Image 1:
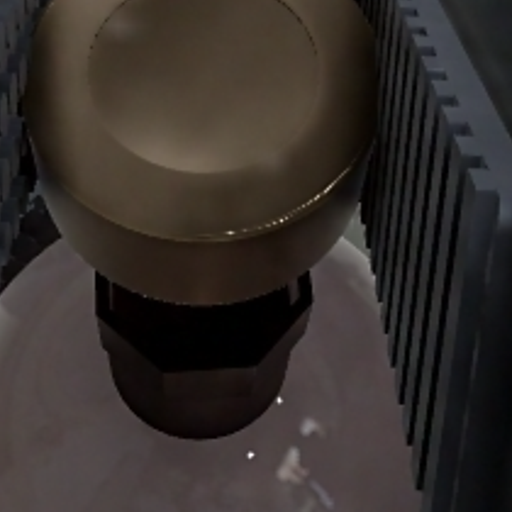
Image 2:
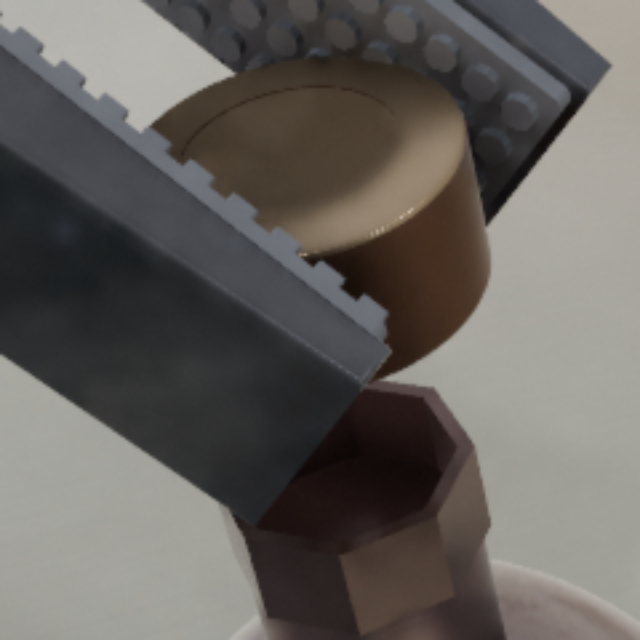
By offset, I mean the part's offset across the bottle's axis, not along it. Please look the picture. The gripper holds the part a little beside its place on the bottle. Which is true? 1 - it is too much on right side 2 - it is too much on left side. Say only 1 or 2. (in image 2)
1
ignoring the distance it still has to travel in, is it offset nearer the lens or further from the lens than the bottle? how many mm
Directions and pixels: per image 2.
nearer the lens, 1.1 mm
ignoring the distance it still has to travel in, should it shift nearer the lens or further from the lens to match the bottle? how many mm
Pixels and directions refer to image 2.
further from the lens, 1.1 mm
